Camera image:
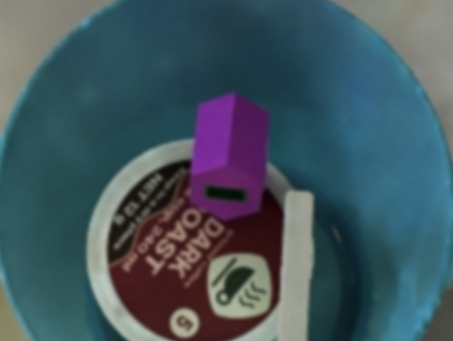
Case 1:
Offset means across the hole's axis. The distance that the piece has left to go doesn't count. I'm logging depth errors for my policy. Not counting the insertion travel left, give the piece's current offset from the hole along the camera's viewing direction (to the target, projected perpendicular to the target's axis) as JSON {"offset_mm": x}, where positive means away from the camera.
{"offset_mm": -7.9}

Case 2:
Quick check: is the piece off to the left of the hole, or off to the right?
It's off to the right.

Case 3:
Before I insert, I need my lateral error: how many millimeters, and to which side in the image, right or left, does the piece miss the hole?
13.3 mm, right
